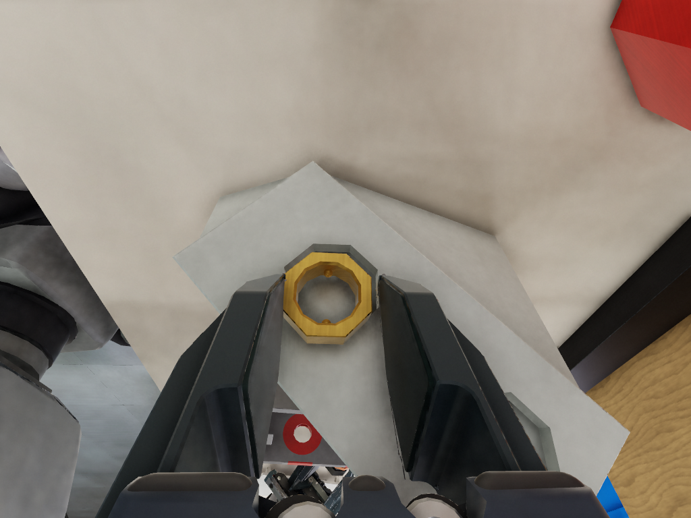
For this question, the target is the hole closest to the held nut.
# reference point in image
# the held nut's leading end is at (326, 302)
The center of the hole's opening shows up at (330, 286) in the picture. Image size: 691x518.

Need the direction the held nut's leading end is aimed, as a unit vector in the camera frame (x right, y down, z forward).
[-0.08, 0.45, 0.89]
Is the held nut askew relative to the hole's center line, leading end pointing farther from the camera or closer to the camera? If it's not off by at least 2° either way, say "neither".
neither
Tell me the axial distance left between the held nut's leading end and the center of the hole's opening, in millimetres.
1.7 mm
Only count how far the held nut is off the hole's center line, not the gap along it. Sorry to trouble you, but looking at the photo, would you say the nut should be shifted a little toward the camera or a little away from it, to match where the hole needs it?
away
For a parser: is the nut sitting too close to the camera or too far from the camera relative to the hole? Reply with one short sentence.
It is too close to the camera.
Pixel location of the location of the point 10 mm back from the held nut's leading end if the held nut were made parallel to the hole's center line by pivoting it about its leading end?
(326, 292)
